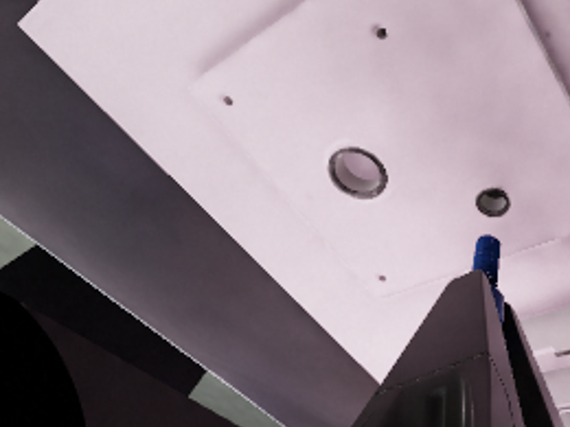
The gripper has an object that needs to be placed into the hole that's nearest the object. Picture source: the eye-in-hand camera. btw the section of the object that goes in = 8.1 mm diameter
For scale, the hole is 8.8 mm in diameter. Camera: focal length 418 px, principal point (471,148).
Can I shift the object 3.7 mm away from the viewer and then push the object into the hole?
No. That move goes the wrong way. Swing the object's tail end 6.6 degrees toward the viewer, pivoting on its leading end. Move the object 3.7 mm toward the viewer. Then slide it straight in.
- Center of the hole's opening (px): (492,202)
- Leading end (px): (488,242)
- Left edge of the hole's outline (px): (480,200)
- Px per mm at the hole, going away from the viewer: 2.3
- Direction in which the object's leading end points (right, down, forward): [0.12, -0.58, 0.81]
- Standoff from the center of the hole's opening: 16.8 mm
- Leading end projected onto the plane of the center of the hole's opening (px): (493,211)
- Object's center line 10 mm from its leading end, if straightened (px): (485,265)
